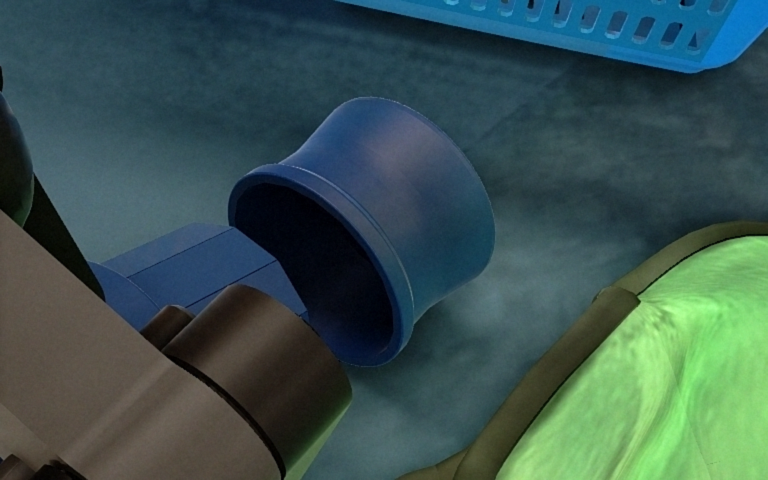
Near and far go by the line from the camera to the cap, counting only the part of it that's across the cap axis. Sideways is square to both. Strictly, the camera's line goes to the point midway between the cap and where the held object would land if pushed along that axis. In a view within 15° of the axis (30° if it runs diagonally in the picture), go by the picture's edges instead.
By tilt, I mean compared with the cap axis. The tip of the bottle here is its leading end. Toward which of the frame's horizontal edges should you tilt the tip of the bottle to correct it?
Toward the top edge
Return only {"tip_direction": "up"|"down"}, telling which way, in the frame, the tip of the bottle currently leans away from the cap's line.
{"tip_direction": "down"}
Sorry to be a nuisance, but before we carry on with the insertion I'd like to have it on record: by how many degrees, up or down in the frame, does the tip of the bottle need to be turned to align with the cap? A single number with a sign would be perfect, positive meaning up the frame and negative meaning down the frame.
+8.0°
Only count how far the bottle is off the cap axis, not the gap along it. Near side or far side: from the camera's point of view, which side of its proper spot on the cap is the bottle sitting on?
Far side
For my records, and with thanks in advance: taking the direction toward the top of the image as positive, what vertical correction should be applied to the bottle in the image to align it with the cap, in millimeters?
-3 mm
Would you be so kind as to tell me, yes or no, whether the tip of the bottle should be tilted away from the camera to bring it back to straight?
No
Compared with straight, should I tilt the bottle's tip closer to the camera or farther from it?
Closer to the camera.
